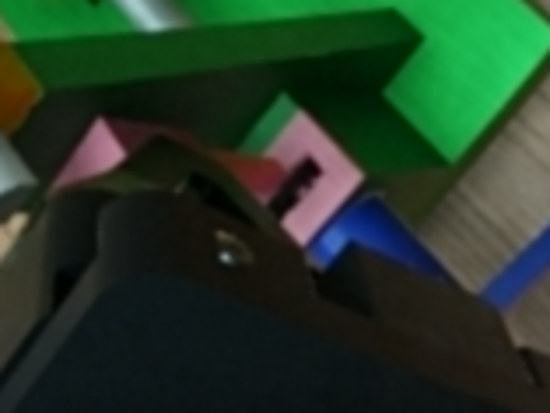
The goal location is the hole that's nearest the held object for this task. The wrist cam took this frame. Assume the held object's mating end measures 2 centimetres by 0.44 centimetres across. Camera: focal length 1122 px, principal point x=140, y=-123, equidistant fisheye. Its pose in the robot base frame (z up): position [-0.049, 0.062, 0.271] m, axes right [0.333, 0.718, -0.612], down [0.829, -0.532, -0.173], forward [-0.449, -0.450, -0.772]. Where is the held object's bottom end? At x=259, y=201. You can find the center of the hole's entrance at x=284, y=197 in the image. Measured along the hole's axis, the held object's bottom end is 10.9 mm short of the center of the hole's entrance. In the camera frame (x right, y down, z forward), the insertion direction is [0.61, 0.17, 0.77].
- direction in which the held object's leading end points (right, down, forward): [0.73, 0.26, 0.63]
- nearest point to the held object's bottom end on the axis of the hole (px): x=257, y=201
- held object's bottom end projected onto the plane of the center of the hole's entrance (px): x=287, y=198
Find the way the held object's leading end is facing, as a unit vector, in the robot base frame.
[0.18, 0.10, -0.98]
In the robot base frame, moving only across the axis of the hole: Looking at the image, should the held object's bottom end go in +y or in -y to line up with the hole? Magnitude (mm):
-y, 0.5 mm
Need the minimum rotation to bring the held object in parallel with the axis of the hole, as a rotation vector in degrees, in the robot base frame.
[-6, 10, 0]
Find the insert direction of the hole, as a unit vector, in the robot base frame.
[0.00, 0.00, -1.00]
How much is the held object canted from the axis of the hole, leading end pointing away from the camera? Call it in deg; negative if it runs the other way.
-9
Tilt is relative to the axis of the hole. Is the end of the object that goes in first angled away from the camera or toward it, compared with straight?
toward
